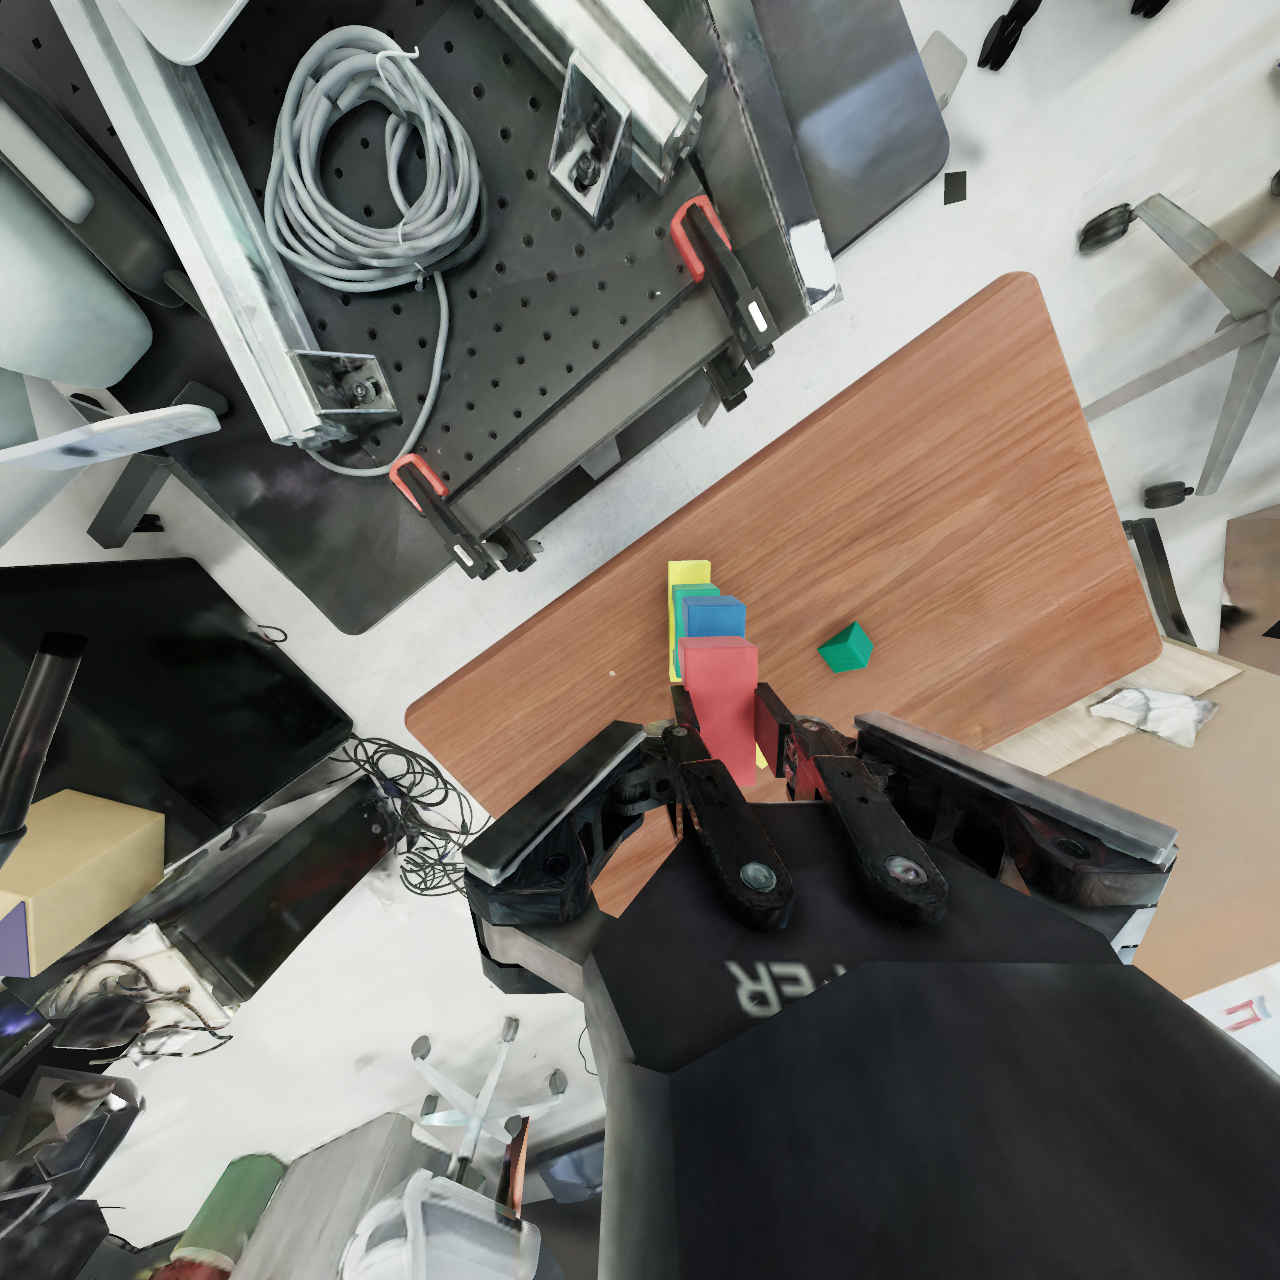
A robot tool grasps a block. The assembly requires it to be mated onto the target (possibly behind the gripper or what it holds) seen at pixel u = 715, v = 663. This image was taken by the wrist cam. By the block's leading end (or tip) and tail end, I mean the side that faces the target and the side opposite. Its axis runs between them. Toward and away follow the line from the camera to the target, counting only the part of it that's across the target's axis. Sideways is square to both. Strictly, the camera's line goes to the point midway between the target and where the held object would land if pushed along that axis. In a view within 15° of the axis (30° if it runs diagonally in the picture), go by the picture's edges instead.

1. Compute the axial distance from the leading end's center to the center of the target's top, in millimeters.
14.3 mm

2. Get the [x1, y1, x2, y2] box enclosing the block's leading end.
[677, 635, 740, 756]

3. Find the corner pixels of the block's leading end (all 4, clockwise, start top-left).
(677, 637), (740, 635), (739, 755), (679, 756)

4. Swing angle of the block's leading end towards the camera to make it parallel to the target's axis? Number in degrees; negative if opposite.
6

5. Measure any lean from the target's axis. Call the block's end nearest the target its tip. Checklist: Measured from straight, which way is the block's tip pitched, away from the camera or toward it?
The tip is pitched 6° away from the camera.

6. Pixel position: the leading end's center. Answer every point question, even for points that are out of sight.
(709, 697)

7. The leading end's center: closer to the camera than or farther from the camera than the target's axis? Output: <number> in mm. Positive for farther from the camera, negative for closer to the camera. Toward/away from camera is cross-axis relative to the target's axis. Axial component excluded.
8.6

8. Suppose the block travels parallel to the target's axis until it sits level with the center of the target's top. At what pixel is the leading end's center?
(704, 686)

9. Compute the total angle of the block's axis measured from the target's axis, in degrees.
7°

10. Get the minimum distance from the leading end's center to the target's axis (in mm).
13.3 mm
